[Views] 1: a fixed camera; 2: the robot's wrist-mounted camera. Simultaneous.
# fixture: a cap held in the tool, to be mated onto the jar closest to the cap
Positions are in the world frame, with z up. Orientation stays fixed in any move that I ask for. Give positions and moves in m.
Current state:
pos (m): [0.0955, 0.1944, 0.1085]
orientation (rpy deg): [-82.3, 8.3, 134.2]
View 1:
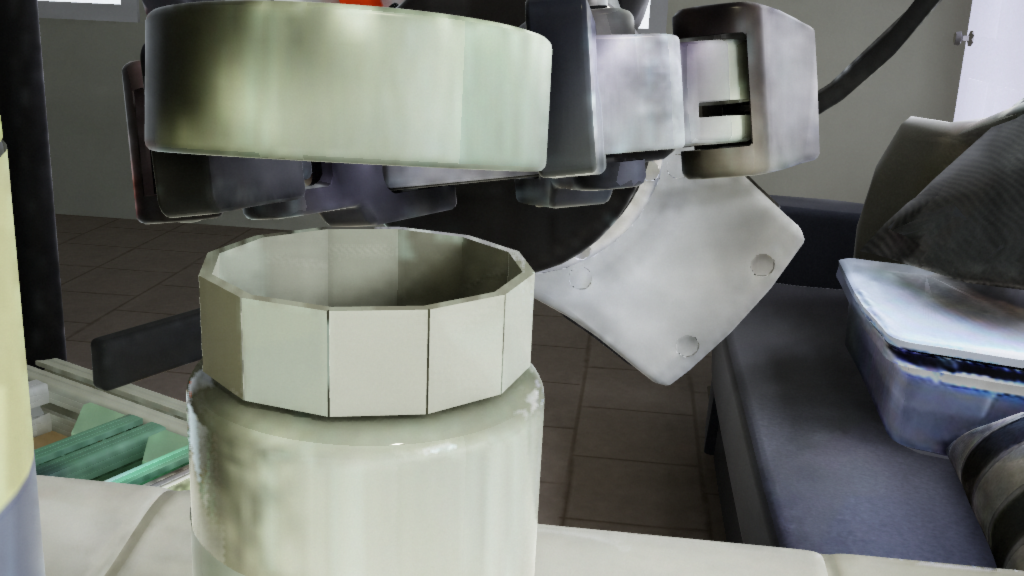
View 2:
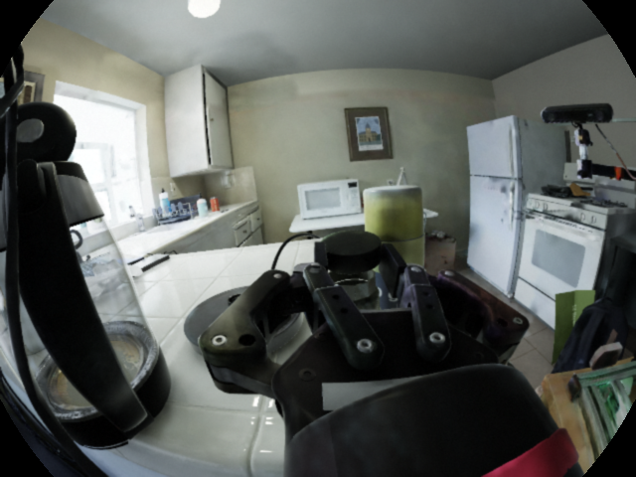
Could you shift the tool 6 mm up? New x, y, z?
[0.0955, 0.1944, 0.1145]

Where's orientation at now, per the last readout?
[-82.3, 8.3, 134.2]
